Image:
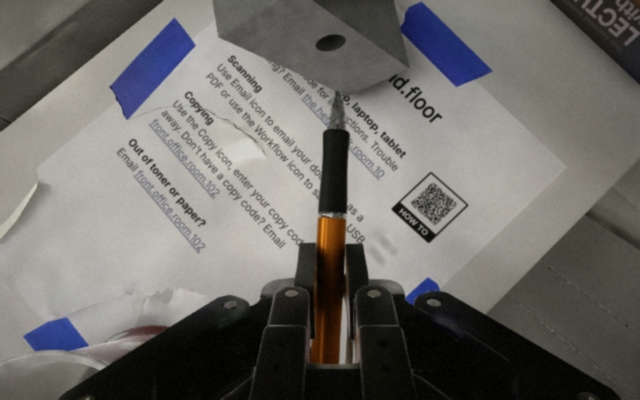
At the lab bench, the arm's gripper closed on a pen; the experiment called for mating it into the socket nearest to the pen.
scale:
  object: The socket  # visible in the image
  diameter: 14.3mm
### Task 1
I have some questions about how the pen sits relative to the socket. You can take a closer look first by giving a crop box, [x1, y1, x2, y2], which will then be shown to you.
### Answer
[210, 0, 470, 260]
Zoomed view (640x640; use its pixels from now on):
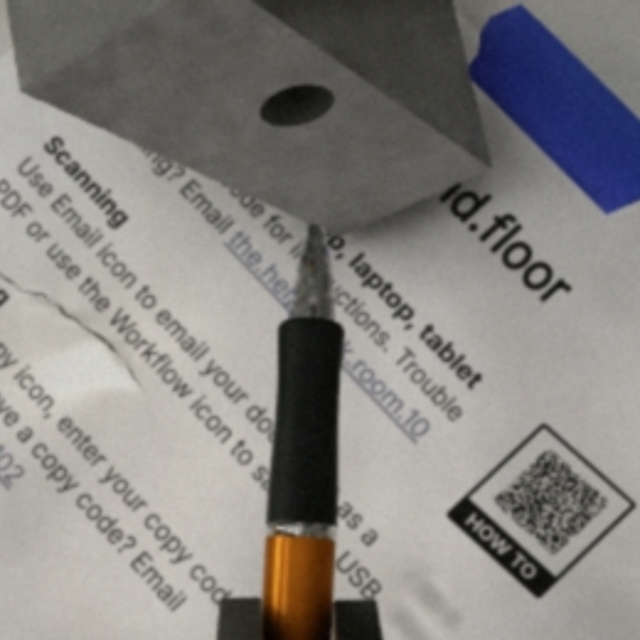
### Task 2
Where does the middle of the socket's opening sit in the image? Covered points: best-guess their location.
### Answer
[297, 106]
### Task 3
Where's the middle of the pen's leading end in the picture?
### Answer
[316, 226]
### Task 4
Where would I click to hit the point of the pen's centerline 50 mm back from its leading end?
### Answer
[302, 507]
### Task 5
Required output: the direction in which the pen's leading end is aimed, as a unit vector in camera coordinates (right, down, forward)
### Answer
[0.05, -0.99, 0.12]
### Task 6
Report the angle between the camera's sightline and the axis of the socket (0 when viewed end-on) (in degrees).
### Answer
61 degrees
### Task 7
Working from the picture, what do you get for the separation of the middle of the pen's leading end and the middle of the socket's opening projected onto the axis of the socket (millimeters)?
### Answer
28.0 mm
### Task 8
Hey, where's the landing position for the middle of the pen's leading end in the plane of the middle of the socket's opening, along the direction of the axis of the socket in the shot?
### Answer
[287, 83]
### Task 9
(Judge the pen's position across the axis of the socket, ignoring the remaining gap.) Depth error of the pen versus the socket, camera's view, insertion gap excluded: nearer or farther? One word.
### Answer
nearer
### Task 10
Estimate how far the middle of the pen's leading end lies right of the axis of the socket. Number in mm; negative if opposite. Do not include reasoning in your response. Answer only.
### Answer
-1.0
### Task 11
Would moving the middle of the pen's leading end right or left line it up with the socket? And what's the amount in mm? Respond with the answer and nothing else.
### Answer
right, 1.0 mm
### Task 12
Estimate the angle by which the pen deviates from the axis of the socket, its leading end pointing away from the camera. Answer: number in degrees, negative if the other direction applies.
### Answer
-3
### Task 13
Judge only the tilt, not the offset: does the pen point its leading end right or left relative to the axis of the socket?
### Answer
right
